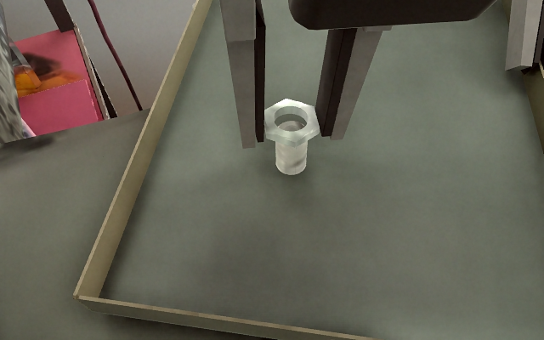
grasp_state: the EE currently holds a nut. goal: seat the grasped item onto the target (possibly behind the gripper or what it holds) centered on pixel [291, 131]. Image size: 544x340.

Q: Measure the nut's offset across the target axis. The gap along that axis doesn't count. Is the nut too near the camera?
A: No
